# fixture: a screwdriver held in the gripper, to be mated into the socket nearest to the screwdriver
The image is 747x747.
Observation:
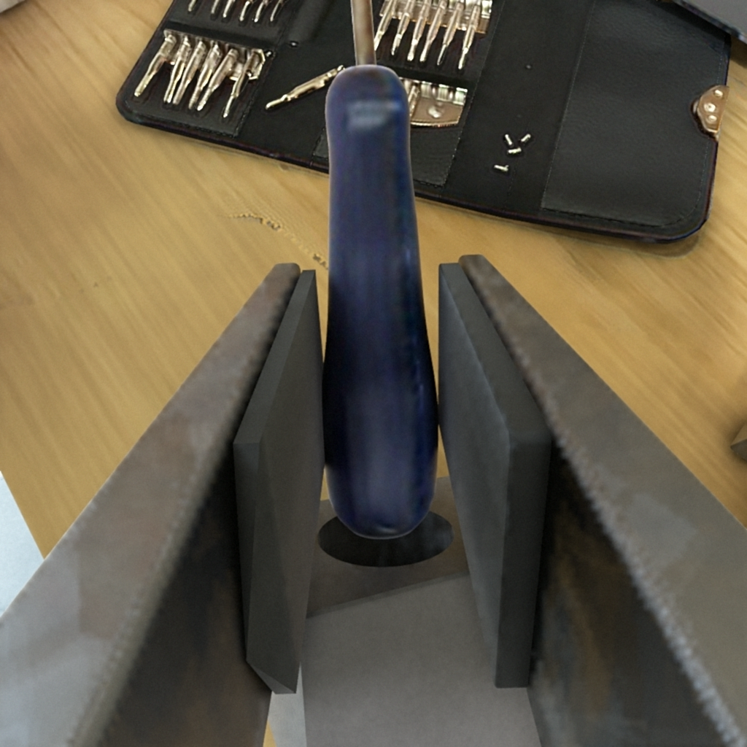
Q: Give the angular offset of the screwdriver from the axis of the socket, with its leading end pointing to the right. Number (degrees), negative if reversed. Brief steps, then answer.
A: Leading end at (383, 530)
50 mm back along its center line: (366, 217)
If it were straight, that would be at (370, 214)
The difference has a component of 4.8 px to the left
At about 6.64 px/mm, that's 4.8 / 6.64 = 0.7 mm
Its back end leans asin(0.7 / 50) = 1° that way, so its leading end points to the right
Final answer: 1
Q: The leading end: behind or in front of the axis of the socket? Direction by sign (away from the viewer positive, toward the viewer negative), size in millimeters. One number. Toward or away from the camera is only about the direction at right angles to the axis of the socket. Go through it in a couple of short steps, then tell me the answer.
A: Leading end at (383, 530), socket at (385, 532)
Gap along the axis ≈ 1.2 mm
Pushed straight in, it lands at (384, 537)
Its miss has a component of 4.9 px toward the viewer
Scale that way ≈ 2.75 px/mm
Offset = 4.9 / 2.75 = 1.8 mm
Final answer: -1.8
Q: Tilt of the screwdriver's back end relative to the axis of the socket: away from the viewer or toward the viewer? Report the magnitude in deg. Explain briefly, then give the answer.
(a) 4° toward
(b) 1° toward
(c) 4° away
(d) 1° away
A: Leading end at (383, 530)
50 mm back along its center line: (366, 217)
If it were straight, that would be at (370, 214)
The difference has a component of 2.0 px away from the viewer
At about 0.55 px/mm, that's 2.0 / 0.55 = 3.6 mm
Its back end leans asin(3.6 / 50) = 4° that way, so its leading end points toward the viewer
Final answer: c
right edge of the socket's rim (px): (454, 529)
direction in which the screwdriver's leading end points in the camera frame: [0.06, 0.99, 0.11]
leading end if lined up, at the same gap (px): (385, 525)
